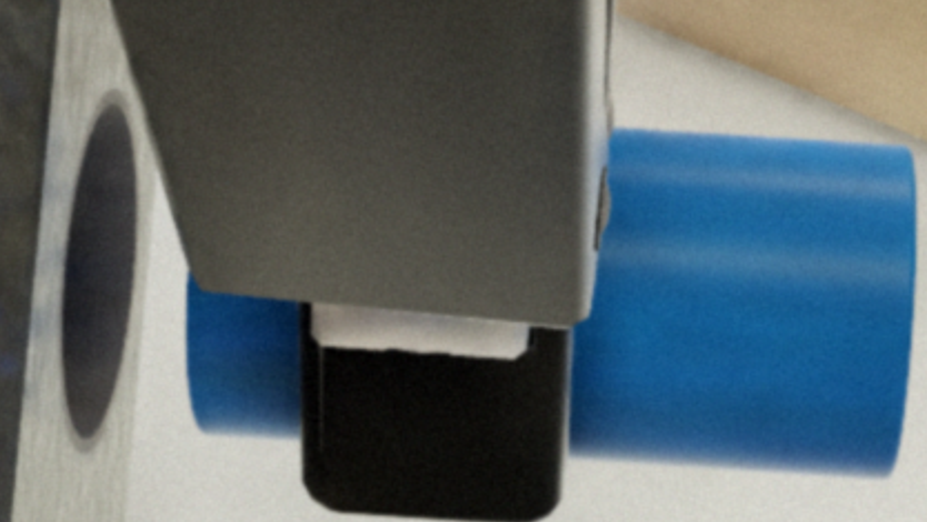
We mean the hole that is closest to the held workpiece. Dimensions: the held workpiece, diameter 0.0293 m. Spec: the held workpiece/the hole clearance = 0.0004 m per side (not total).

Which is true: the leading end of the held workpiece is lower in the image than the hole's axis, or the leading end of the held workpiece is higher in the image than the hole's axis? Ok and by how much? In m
higher, 0.0010 m
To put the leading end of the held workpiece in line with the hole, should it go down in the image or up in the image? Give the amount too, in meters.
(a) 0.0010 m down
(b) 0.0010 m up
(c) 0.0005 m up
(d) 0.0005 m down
a
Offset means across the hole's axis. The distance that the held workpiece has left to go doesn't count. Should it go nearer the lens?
No
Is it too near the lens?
Yes
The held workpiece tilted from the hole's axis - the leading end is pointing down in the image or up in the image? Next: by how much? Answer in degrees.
down, 1°
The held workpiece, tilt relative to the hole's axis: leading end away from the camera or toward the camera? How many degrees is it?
0°
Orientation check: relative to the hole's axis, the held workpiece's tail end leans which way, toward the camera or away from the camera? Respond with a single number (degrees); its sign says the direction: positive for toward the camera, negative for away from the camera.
0
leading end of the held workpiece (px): [215, 268]
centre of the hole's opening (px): [101, 271]
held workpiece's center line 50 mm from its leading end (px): [785, 305]
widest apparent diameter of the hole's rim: 336 px
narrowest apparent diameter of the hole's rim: 69 px
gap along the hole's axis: 0.0110 m
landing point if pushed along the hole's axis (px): [90, 259]
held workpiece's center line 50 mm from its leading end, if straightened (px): [784, 311]
